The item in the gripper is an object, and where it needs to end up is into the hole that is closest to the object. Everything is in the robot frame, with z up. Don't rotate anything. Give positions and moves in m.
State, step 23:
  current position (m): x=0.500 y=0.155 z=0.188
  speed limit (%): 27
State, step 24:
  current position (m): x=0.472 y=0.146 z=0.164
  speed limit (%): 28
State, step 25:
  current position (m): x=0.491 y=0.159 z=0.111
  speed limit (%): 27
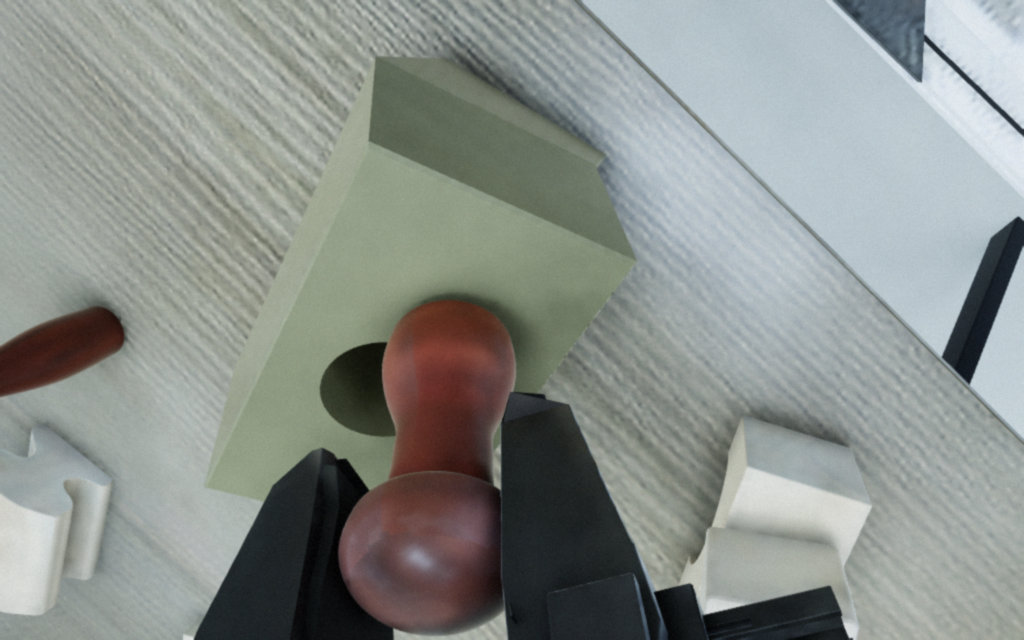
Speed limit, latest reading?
27%

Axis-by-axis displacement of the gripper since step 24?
x=0.019 y=0.013 z=-0.053
